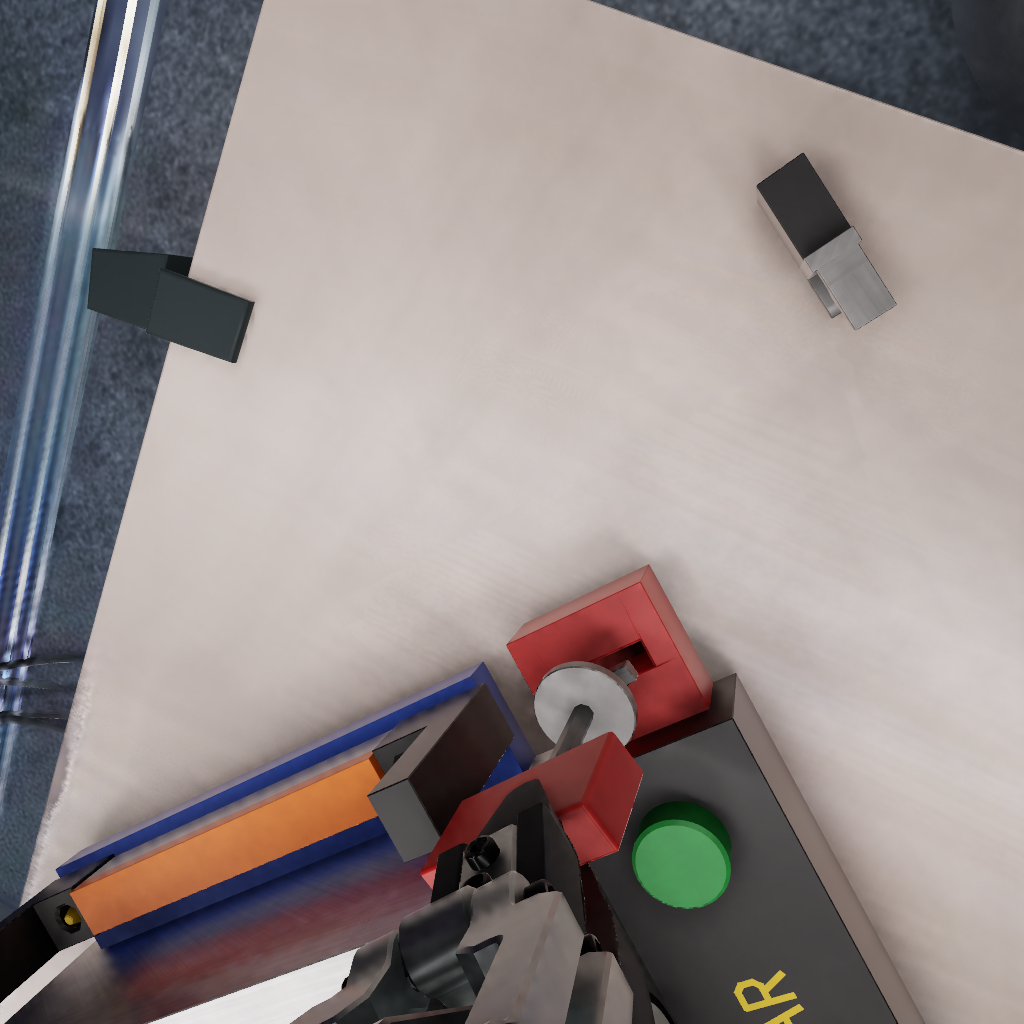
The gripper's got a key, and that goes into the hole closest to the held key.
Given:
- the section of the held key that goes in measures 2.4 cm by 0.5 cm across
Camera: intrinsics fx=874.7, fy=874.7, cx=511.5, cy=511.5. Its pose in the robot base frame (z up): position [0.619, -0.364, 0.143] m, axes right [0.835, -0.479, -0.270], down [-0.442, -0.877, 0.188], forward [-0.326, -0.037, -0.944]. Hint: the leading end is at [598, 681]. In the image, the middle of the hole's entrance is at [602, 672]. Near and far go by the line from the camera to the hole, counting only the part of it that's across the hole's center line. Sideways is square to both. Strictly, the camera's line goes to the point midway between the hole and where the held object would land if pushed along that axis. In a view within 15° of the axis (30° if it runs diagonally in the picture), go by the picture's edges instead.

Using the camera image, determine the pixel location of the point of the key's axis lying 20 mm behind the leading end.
[578, 724]

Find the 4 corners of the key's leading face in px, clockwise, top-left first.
[558, 692], [629, 656], [639, 670], [568, 705]

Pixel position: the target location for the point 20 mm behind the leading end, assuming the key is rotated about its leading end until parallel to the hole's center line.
[583, 712]

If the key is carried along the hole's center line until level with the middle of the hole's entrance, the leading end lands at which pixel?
[602, 673]

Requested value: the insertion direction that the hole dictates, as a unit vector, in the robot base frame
[0.00, 0.00, -1.00]

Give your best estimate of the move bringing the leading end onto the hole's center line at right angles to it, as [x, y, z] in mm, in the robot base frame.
[0.2, 0.0, 0.0]

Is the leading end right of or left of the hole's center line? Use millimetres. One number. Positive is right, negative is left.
0

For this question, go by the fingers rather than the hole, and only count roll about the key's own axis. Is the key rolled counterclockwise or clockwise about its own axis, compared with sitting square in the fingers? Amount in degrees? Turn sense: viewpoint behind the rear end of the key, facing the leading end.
7.2° counterclockwise

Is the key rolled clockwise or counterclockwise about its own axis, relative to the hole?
counterclockwise

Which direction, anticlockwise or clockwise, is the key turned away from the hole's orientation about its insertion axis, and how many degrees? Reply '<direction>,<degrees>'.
anticlockwise,5.9

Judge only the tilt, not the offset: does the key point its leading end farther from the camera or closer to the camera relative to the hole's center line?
closer

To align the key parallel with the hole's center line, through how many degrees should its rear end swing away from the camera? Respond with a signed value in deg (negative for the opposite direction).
-10.4
